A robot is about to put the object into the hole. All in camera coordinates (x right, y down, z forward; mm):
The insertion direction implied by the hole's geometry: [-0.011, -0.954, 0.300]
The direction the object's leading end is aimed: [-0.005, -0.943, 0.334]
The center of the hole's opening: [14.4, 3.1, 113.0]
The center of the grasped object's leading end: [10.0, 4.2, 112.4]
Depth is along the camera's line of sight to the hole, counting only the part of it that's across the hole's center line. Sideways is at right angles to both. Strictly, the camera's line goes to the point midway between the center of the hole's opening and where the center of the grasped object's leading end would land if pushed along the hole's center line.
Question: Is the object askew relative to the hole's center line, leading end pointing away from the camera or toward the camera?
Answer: away

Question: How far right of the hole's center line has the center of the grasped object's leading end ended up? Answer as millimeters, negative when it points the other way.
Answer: -4.3

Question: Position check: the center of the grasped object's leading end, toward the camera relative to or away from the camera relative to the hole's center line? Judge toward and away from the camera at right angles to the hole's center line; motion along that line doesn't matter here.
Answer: toward

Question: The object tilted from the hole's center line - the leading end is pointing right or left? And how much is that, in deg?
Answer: right, 0.1°
